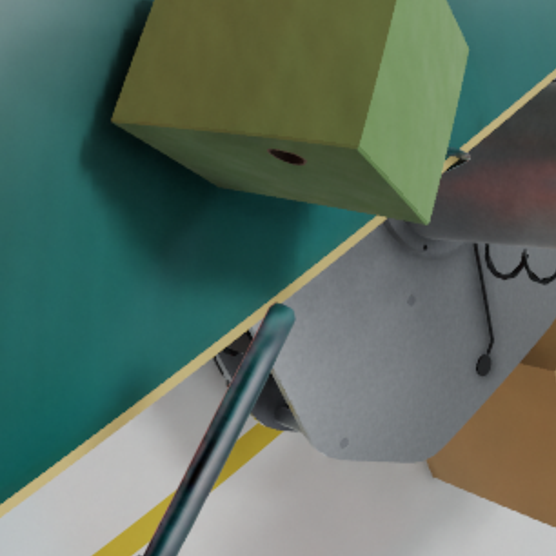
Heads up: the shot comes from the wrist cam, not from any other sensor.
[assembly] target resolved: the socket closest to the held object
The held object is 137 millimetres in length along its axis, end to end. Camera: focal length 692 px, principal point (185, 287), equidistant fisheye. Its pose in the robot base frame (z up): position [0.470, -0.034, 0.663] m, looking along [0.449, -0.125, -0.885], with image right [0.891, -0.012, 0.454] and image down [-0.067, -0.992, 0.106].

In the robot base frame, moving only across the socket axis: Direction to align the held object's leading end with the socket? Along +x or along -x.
-x
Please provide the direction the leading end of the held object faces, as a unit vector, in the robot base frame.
[0.53, 0.84, -0.04]
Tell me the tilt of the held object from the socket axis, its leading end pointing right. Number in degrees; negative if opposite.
9
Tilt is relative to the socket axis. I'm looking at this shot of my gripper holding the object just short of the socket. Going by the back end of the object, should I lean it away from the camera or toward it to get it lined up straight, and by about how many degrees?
Away from the camera, 8°
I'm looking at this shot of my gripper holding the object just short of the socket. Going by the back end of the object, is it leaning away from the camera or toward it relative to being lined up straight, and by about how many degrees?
Toward the camera, 8°
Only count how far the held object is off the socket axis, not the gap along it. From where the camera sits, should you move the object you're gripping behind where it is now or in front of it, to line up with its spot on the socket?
Behind
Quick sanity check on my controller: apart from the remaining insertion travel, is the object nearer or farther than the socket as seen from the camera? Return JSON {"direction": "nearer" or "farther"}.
{"direction": "nearer"}
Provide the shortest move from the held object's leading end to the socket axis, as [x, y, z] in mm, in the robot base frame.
[-5.1, 1.9, -6.4]
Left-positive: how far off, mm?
-8.1 mm
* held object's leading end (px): (285, 307)
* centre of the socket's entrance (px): (286, 157)
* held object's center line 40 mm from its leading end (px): (188, 502)
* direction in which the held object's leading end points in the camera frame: [0.45, -0.88, 0.17]
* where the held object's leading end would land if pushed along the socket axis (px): (327, 166)
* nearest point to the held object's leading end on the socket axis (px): (244, 295)
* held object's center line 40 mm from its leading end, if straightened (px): (220, 509)
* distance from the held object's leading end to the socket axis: 8.4 mm
